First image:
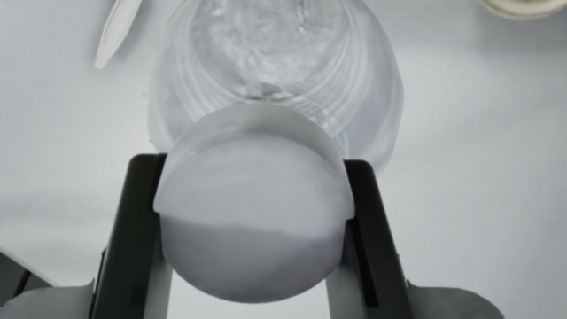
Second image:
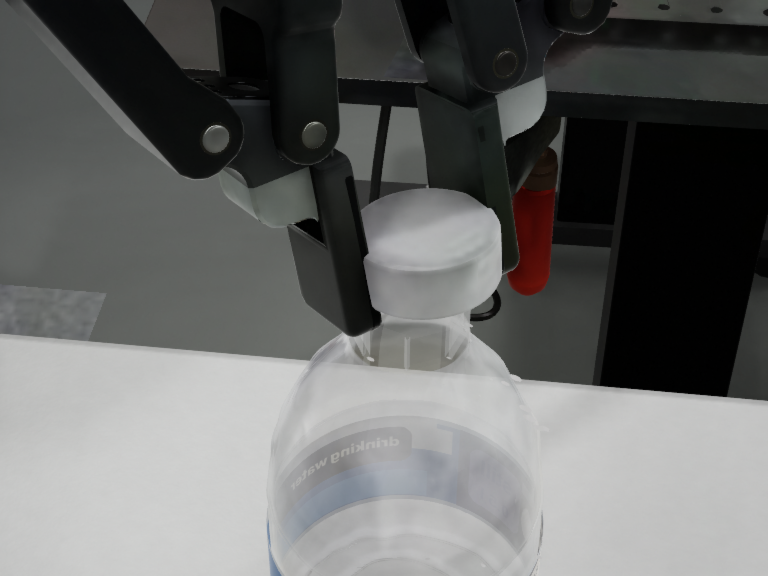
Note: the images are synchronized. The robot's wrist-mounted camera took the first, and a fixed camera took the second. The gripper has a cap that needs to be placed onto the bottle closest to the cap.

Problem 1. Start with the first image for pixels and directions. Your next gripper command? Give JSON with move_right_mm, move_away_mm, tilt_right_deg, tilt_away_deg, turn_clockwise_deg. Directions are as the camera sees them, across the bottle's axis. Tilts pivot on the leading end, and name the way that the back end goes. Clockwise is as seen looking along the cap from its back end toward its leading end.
{"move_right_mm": 4.4, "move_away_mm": 0.1, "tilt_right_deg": 0, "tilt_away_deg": -7, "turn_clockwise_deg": 0}
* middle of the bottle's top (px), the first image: (281, 177)
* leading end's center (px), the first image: (254, 185)
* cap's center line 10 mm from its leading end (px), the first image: (254, 219)
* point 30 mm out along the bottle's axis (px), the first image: (288, 268)
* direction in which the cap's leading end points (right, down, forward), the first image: [-0.04, -0.45, 0.89]
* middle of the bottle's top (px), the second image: (408, 298)
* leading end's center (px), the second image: (427, 277)
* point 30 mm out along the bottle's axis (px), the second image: (410, 176)
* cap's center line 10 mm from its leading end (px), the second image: (424, 235)
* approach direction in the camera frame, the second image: [0.00, 0.75, 0.66]
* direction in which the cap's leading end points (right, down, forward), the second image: [0.07, 0.81, 0.58]
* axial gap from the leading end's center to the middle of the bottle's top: 3.4 mm
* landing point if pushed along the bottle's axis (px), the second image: (426, 290)
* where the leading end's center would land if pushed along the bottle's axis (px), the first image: (255, 178)
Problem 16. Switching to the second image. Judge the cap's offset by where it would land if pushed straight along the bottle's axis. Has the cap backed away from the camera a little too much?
Yes
